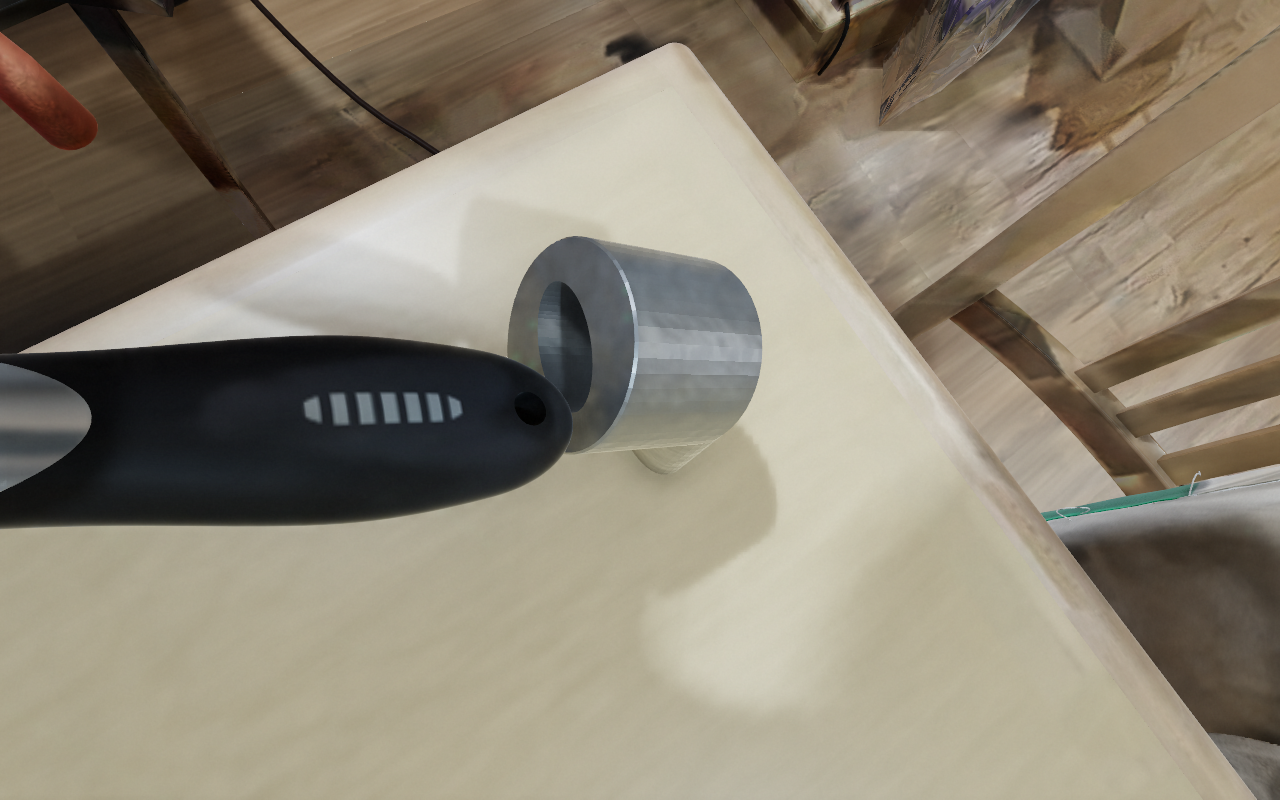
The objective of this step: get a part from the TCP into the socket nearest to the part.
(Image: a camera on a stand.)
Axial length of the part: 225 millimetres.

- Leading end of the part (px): (568, 418)
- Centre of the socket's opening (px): (563, 346)
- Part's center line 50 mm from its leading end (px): (306, 429)
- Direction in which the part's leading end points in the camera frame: [0.72, -0.01, 0.70]
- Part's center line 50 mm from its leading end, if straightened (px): (302, 428)
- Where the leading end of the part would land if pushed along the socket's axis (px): (578, 418)
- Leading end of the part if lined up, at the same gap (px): (553, 345)

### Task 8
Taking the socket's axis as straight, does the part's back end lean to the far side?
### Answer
No

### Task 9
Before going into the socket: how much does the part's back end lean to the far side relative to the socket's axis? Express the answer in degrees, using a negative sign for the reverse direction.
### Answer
-2

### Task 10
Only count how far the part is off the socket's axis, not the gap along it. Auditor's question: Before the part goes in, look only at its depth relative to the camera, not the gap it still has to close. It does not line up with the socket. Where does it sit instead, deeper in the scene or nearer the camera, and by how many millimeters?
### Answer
Nearer the camera, 5 mm

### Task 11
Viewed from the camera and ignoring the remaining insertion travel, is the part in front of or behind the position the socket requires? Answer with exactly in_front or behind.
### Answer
in_front

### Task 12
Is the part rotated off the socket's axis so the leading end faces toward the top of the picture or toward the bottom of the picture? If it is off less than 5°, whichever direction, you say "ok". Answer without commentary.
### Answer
ok
